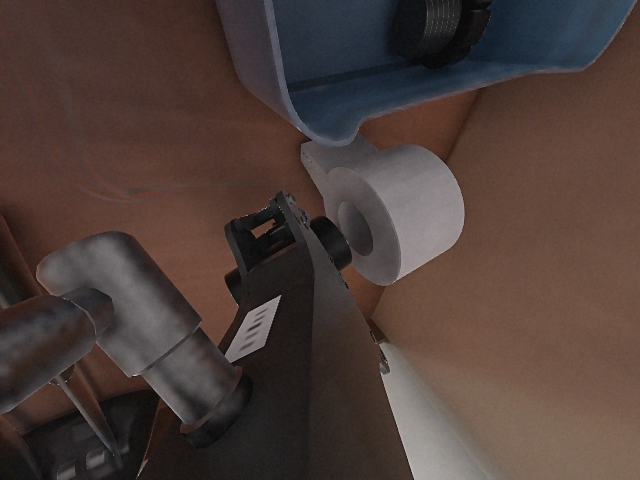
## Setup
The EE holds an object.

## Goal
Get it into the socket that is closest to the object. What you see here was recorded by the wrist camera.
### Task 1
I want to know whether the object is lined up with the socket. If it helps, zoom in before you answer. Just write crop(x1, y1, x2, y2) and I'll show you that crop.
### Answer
crop(310, 180, 420, 290)
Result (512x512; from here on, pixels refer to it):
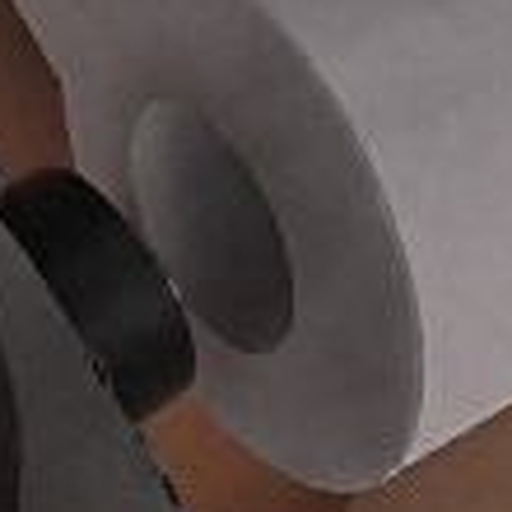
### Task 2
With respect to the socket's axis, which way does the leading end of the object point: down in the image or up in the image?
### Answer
up
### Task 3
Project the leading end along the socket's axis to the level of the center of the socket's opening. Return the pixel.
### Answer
(199, 236)
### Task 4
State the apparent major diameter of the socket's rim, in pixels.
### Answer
275 px
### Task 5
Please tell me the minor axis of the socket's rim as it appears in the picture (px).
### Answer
123 px
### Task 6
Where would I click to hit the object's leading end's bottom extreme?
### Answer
(181, 394)
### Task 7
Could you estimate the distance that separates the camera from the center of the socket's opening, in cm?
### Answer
16.6 cm
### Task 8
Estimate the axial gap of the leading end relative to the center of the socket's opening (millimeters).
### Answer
17.5 mm
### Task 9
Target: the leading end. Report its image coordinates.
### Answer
(108, 280)
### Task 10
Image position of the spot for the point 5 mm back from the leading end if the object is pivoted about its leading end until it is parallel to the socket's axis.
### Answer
(81, 293)
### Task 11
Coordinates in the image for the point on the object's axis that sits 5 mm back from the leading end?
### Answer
(83, 297)
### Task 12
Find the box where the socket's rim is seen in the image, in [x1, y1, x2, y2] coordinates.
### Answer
[131, 101, 294, 354]
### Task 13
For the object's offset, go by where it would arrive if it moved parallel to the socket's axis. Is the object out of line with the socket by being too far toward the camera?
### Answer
No
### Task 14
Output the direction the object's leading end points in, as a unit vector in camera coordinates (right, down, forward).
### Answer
[0.80, -0.52, 0.30]
